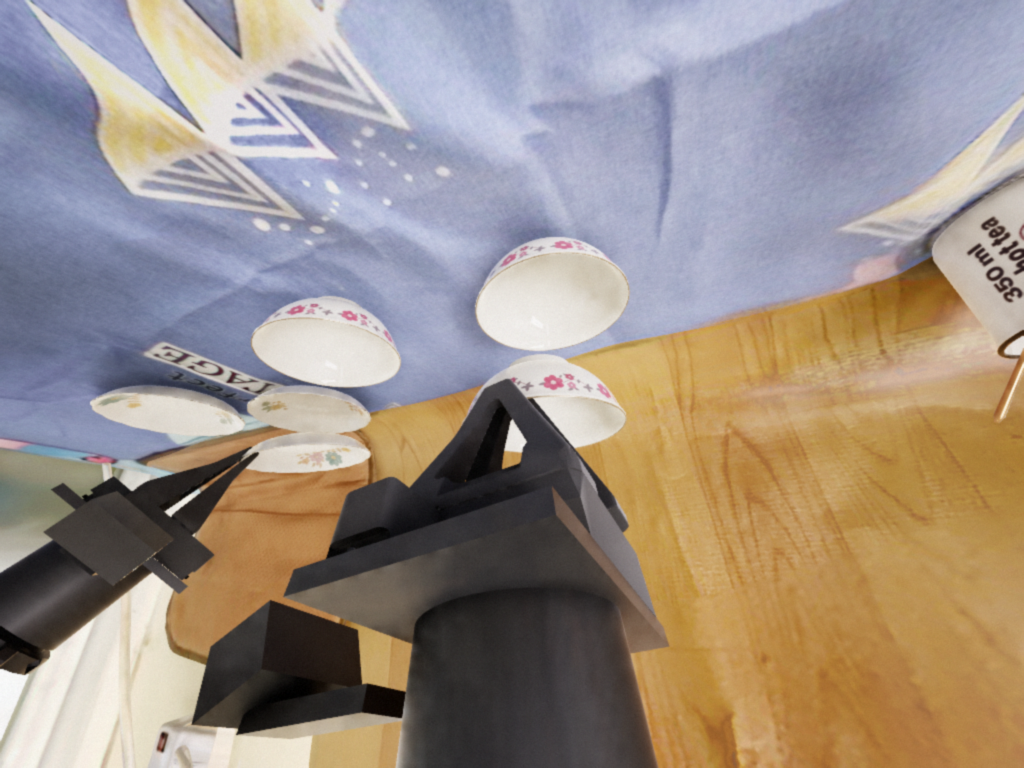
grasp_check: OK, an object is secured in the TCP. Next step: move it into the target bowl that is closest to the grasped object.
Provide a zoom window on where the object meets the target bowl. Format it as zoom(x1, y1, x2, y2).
zoom(420, 180, 690, 450)
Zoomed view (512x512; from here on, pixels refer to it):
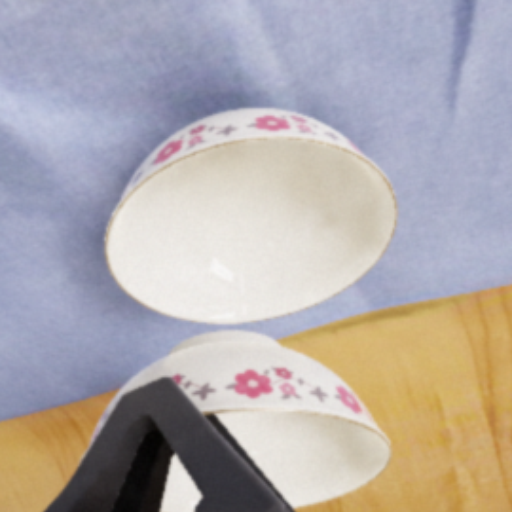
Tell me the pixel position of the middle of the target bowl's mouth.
[249, 247]
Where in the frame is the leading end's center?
[224, 361]
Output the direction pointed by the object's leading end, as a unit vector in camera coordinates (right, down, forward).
[-0.03, -0.89, 0.45]
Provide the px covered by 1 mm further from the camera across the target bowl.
1.9
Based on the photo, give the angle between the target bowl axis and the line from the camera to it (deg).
53°
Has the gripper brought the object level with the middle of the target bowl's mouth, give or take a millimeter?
No
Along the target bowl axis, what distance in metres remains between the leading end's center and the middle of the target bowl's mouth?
0.030 m
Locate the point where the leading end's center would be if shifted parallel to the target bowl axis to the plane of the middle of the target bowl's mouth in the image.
[215, 283]
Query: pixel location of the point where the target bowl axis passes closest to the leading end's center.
[261, 329]
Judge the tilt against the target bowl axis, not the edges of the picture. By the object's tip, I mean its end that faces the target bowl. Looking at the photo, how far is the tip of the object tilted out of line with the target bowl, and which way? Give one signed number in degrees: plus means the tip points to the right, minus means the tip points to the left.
2°
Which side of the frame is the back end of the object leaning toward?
Left
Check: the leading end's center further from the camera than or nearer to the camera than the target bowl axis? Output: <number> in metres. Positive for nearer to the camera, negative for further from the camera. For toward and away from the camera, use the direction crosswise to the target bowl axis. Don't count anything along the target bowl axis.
-0.017
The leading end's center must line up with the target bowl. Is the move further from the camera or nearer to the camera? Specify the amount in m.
Nearer, 0.017 m
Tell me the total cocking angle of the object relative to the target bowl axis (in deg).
2°
